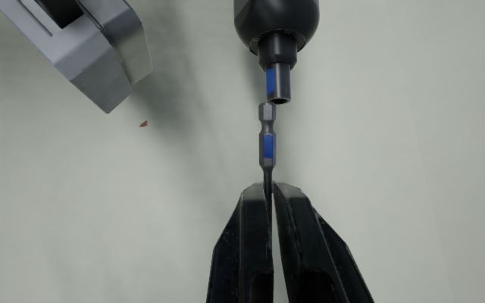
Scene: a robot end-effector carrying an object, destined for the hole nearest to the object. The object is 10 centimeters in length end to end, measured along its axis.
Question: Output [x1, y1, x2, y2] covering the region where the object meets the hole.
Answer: [210, 80, 310, 180]
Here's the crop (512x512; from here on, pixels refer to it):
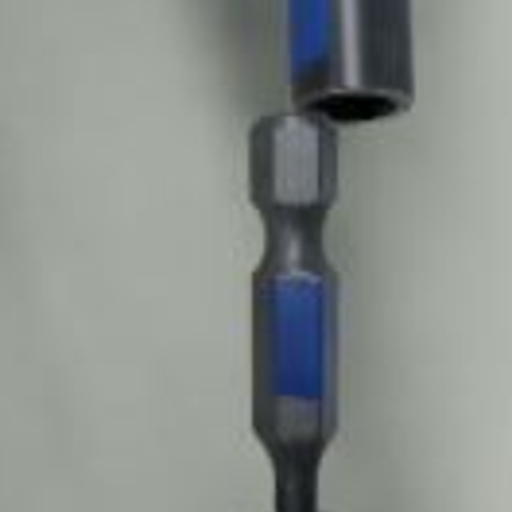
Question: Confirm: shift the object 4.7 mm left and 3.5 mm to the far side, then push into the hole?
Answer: Not yet. That move goes the wrong way. Tilt the object's rear end 13° to the near side, pivoting on its leading end. Shift the object 4.7 mm right and 3.5 mm to the far side. Then slide it straight in.
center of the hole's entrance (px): (352, 109)
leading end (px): (293, 115)
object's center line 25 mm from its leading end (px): (295, 423)
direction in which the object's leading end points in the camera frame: [-0.02, -0.99, -0.14]
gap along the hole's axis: 1.2 mm
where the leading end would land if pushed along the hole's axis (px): (292, 100)
